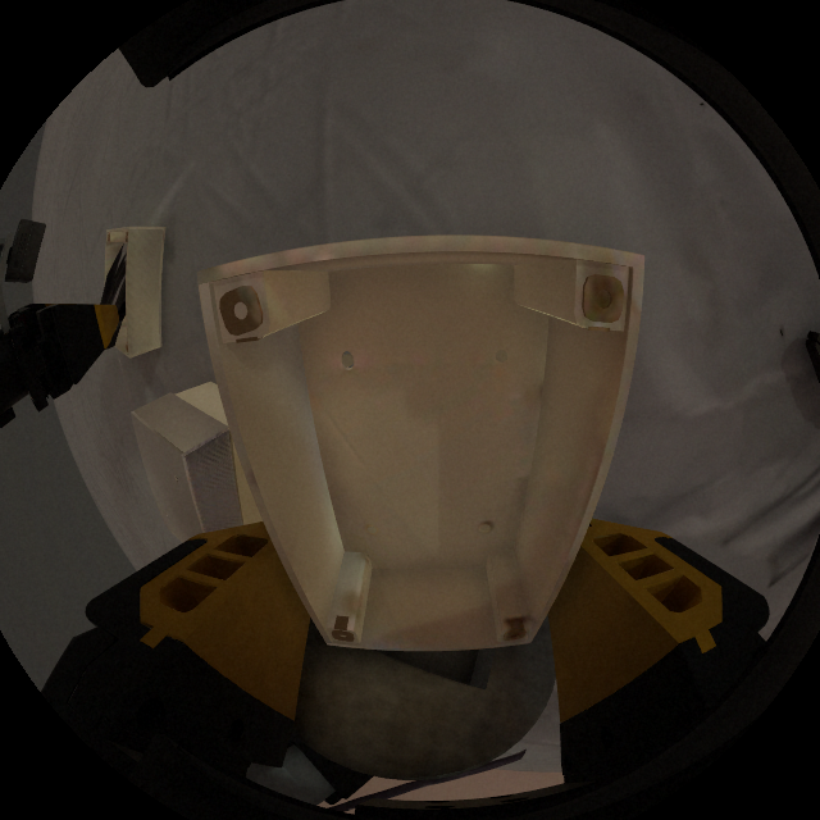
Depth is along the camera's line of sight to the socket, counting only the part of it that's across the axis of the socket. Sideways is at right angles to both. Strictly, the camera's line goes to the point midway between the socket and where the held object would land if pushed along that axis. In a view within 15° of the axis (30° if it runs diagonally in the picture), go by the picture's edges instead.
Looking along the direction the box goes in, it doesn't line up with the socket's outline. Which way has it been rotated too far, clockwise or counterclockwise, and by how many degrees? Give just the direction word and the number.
counterclockwise 18
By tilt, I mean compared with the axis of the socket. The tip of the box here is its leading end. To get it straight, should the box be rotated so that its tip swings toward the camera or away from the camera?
Toward the camera
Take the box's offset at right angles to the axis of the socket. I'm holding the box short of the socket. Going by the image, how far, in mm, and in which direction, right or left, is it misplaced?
1.7 mm, right
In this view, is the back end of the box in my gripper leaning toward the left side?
Yes
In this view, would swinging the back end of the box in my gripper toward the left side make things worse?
Yes
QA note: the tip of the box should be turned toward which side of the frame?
Left
